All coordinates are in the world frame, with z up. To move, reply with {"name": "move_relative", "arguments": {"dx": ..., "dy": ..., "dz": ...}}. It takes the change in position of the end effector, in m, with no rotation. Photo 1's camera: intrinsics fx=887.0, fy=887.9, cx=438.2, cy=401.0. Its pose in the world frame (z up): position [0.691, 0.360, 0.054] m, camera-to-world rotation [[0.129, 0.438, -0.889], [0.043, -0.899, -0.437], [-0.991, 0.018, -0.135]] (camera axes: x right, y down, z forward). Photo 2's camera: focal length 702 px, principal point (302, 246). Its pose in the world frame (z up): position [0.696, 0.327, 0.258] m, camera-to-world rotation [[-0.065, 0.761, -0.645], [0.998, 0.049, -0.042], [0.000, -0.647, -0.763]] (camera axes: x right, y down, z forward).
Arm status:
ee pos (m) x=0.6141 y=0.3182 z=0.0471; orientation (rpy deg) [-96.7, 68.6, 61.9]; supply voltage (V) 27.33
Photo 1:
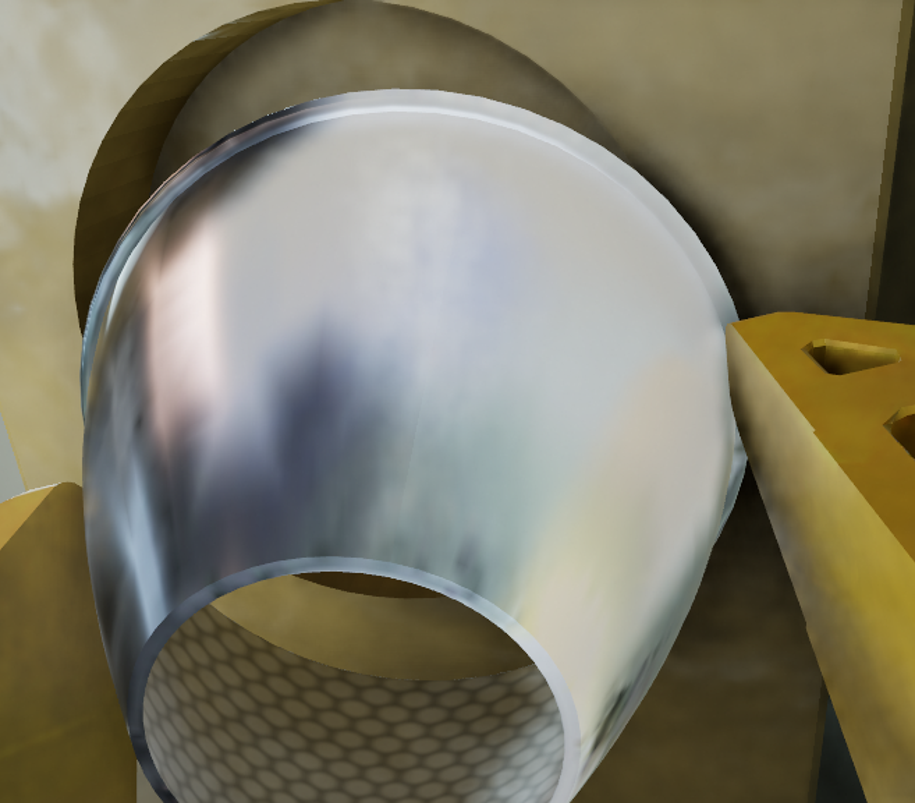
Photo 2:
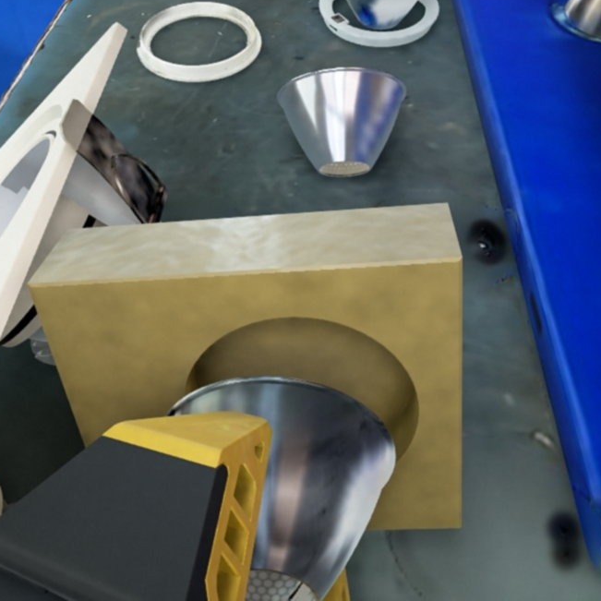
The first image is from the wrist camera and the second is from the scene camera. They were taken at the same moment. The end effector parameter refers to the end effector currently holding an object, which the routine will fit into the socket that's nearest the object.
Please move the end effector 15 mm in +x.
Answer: {"name": "move_relative", "arguments": {"dx": 0.0150, "dy": 0.0000, "dz": 0.0000}}
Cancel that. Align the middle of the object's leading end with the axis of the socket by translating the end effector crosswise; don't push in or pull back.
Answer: {"name": "move_relative", "arguments": {"dx": -0.0031, "dy": 0.0069, "dz": 0.0086}}
